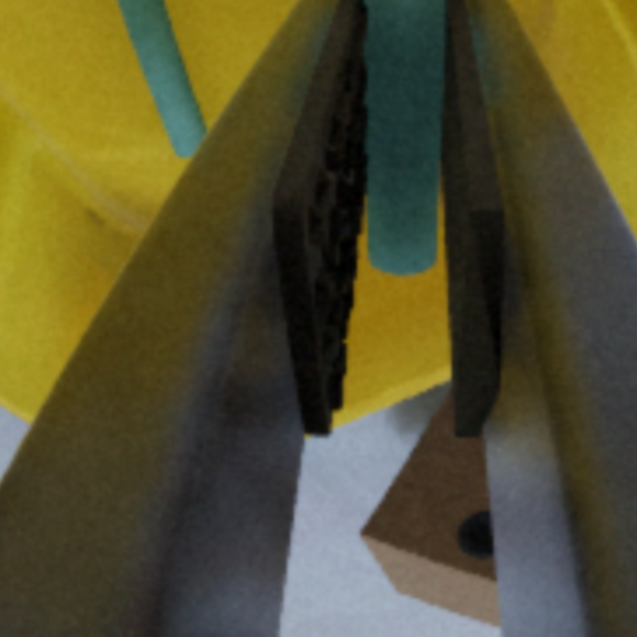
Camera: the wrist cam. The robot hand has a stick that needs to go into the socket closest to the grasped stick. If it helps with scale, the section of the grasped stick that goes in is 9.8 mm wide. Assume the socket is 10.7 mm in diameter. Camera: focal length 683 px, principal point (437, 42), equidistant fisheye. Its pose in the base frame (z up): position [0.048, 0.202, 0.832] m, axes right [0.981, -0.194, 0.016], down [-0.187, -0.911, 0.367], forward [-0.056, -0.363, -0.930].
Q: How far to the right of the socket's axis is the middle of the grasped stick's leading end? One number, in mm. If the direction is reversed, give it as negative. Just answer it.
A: 1.0
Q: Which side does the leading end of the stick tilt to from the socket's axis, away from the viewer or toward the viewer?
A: toward
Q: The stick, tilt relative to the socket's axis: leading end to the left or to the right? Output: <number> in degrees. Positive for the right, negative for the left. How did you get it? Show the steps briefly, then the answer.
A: Leading end at (402, 260)
30 mm back along its center line: (404, 39)
If it were straight, that would be at (345, 58)
The difference has a component of 64.3 px to the right
At about 8.47 px/mm, that's 64.3 / 8.47 = 7.6 mm
Its tail end leans asin(7.6 / 30) = 15° that way, so its leading end points to the left
Answer: -15
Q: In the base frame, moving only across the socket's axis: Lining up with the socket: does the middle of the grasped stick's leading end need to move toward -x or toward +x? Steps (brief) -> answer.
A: Move to the right ≈ -1.0 mm, along [0.98, 0.00, -0.21]
Move away from the viewer ≈ 5.1 mm, along [-0.21, 0.00, -0.98]
x: -1.0 × 0.98 + 5.1 × -0.21 = -2.1 mm
Answer: -x
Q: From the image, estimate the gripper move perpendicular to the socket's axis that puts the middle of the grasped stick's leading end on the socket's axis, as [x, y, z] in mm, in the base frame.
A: [-2.1, 0.0, -4.7]
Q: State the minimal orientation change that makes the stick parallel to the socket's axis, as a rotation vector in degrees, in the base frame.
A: [11, 0, 13]
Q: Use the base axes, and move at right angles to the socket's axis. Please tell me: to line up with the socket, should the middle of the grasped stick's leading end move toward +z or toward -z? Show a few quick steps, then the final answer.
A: Move to the right ≈ -1.0 mm, along [0.98, 0.00, -0.21]
Move away from the viewer ≈ 5.1 mm, along [-0.21, 0.00, -0.98]
z: -1.0 × -0.21 + 5.1 × -0.98 = -4.8 mm
Answer: -z
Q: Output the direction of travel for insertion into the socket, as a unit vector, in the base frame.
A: [0.00, -1.00, 0.00]
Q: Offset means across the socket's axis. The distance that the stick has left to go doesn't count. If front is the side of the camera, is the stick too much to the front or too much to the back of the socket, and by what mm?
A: Too much to the front, 5.1 mm.
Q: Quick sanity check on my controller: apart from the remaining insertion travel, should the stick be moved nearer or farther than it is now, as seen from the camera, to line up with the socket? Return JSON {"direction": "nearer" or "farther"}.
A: {"direction": "farther"}
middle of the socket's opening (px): (485, 534)
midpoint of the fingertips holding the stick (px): (405, 63)
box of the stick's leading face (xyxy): [368, 244, 436, 277]
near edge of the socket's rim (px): (492, 552)
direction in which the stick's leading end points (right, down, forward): [-0.02, 0.98, 0.18]
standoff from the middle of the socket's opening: 90.8 mm
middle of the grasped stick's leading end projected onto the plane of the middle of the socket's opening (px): (496, 550)
